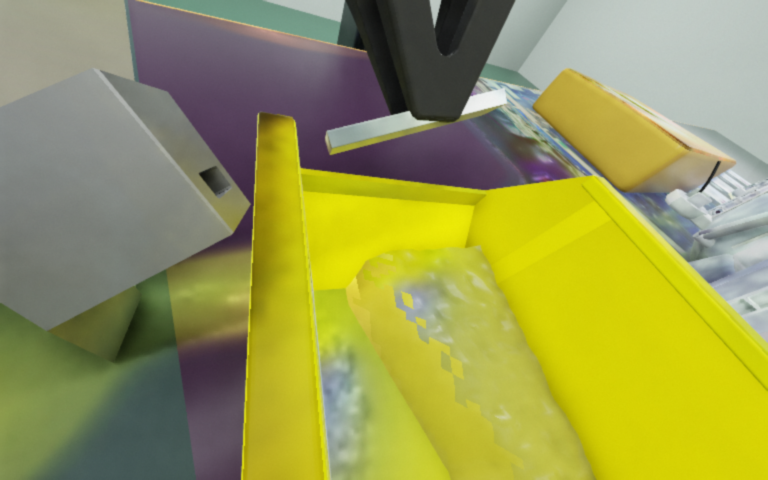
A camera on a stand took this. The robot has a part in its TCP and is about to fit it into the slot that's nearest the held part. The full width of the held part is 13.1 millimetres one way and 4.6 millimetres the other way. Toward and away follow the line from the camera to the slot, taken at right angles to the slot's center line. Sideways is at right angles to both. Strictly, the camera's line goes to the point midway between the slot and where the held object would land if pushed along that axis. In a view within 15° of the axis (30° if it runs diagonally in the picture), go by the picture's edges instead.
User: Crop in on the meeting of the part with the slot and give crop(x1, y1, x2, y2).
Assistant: crop(110, 0, 420, 310)
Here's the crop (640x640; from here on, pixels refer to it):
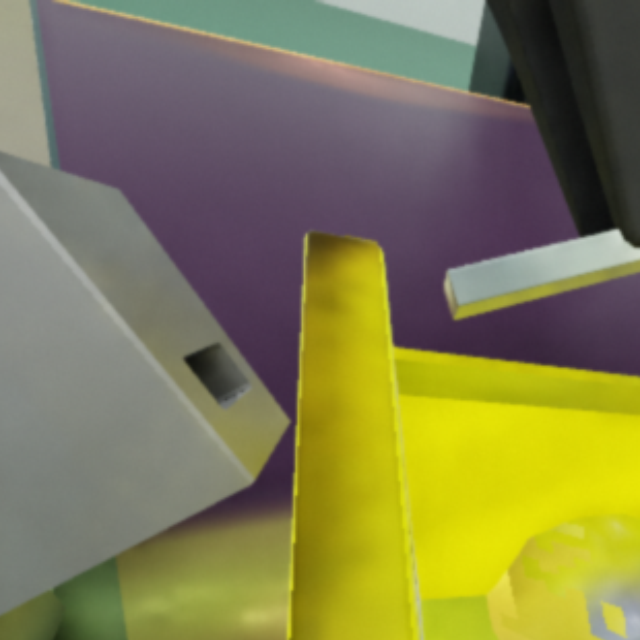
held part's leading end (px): (450, 297)
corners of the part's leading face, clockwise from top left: (447, 269), (458, 306), (453, 320), (443, 289)
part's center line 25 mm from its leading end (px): (616, 255)
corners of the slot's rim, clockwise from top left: (181, 357), (219, 341), (252, 386), (224, 411)
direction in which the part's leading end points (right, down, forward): [-0.93, 0.32, -0.19]
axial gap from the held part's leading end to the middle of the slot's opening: 30.5 mm
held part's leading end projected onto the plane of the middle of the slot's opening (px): (245, 400)
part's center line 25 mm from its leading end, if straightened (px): (606, 218)
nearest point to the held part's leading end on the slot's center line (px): (436, 267)

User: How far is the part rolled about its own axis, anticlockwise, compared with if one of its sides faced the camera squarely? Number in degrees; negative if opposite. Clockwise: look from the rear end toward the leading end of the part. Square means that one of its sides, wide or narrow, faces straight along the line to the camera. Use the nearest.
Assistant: -9

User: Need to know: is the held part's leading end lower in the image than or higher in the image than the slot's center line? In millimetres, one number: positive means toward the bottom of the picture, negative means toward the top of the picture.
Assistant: 4.0

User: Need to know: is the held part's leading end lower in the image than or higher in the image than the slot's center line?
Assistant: lower

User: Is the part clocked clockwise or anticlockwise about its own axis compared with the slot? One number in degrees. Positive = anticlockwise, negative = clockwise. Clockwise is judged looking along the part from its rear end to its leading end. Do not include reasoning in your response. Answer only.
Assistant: -12

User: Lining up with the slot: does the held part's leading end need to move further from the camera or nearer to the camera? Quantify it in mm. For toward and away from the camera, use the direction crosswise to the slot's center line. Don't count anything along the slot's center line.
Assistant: nearer, 1.1 mm

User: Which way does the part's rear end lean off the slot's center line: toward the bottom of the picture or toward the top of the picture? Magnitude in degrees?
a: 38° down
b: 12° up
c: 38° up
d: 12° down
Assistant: d

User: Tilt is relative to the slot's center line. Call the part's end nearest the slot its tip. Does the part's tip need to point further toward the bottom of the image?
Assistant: Yes
